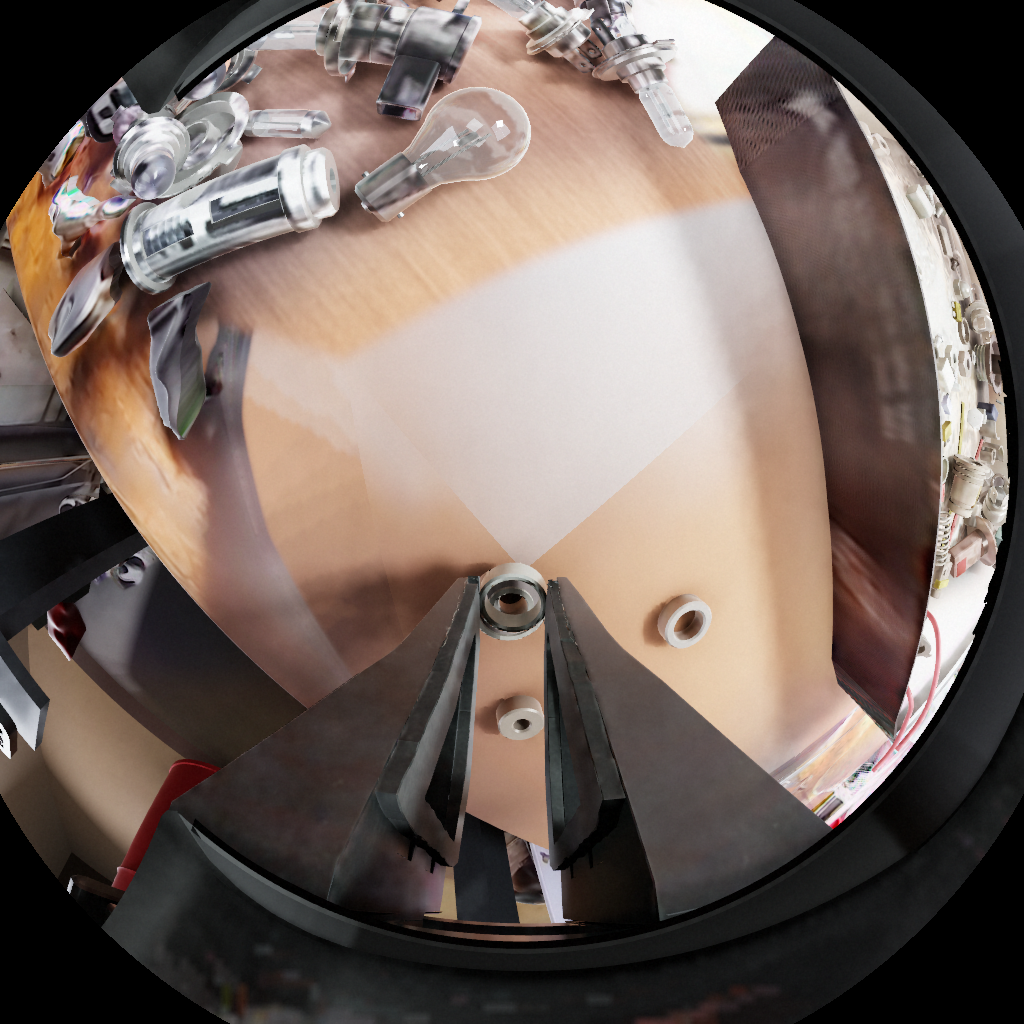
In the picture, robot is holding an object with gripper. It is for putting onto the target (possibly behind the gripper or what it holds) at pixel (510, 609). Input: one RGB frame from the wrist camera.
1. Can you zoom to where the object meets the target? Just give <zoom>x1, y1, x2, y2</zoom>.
<zoom>420, 470, 630, 680</zoom>
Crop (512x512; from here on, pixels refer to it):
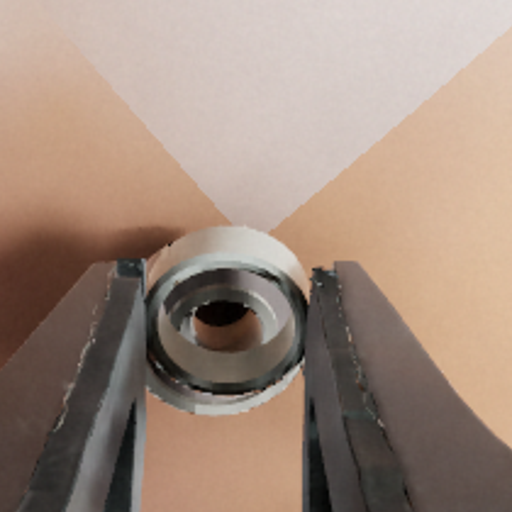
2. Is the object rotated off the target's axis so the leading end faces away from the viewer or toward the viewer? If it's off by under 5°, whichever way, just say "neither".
neither
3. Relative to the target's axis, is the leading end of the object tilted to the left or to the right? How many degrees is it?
10° right
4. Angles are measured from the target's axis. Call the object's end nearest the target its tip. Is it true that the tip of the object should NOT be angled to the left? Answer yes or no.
no
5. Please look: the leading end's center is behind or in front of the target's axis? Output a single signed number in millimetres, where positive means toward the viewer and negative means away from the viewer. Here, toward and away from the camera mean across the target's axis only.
7.4
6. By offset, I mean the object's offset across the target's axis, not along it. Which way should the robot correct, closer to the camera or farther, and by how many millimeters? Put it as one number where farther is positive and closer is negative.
+7.4 mm
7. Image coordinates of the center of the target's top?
(221, 340)
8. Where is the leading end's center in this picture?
(228, 295)
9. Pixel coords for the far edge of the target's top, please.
(243, 414)
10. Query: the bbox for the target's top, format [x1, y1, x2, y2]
[126, 255, 312, 418]
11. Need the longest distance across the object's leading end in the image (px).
163
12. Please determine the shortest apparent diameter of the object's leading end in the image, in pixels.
139
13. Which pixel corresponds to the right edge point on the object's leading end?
(308, 279)
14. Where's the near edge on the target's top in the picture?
(196, 258)
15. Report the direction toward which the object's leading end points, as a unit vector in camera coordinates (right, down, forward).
[0.03, -0.33, 0.94]
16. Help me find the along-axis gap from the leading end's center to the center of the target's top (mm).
3.8
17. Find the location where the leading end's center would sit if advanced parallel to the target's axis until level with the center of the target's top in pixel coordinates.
(223, 280)
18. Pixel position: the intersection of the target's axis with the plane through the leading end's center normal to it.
(225, 357)
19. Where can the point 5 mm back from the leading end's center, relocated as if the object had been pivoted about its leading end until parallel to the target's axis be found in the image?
(234, 317)
